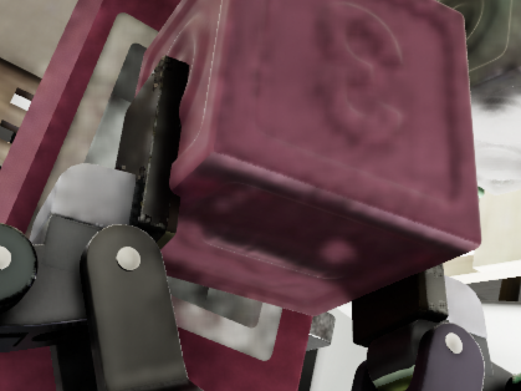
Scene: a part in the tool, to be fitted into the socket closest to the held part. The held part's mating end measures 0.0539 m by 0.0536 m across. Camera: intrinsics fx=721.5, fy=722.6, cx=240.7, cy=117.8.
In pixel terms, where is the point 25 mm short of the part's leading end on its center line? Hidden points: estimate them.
x=278, y=138

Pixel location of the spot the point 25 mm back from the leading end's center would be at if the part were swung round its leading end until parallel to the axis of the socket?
x=286, y=156

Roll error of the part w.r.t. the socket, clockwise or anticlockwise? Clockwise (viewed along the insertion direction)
Anticlockwise

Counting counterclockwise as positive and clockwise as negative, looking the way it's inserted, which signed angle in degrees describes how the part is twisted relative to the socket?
5°

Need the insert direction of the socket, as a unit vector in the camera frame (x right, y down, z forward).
[-0.53, 0.29, 0.80]

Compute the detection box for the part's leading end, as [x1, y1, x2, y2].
[96, 53, 323, 319]

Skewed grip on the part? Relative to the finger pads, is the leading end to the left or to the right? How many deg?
0°

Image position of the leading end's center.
x=225, y=182

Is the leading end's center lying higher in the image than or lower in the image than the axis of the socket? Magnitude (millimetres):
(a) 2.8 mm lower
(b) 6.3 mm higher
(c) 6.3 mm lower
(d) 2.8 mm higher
a

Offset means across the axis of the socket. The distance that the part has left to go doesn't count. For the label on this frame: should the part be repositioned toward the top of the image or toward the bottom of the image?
Top

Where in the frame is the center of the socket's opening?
x=193, y=183

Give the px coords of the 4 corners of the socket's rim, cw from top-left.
x=132, y=40, x=302, y=136, x=256, y=330, x=50, y=244

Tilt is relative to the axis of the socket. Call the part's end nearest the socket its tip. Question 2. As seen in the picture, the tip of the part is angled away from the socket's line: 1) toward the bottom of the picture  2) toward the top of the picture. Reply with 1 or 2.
1

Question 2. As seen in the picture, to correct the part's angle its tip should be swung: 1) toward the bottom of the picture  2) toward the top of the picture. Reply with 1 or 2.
2

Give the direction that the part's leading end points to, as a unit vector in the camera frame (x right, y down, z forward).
[-0.47, 0.43, 0.77]

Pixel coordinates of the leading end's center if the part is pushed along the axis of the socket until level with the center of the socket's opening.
x=199, y=193
